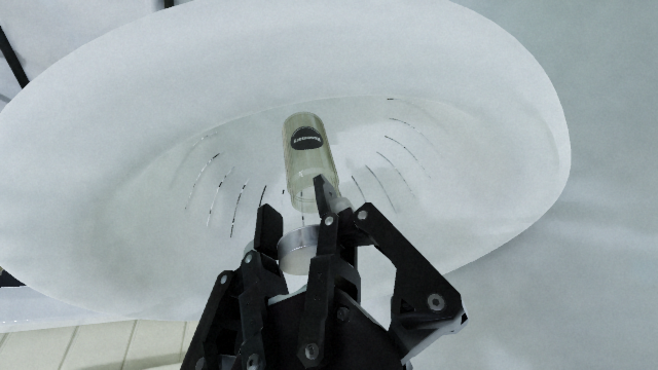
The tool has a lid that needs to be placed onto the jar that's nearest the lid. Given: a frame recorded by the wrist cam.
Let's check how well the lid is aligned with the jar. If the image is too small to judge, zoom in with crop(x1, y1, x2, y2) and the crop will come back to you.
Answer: crop(240, 150, 370, 280)
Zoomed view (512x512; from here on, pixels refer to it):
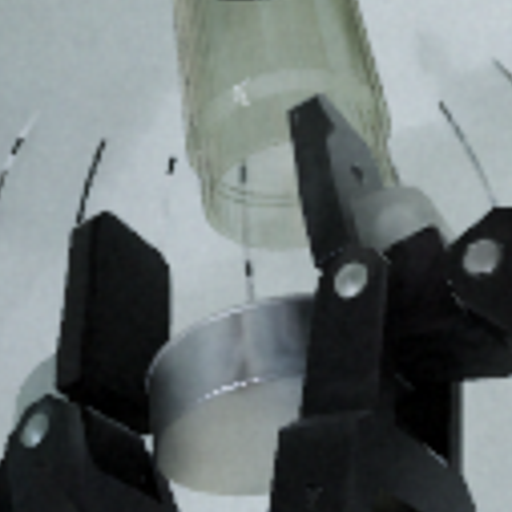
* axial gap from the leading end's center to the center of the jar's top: 33.9 mm
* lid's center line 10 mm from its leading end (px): (287, 419)
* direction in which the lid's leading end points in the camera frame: [-0.20, -0.72, 0.66]
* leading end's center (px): (278, 365)
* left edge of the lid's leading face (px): (149, 391)
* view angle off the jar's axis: 55°
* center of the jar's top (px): (300, 197)
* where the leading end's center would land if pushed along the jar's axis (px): (255, 204)
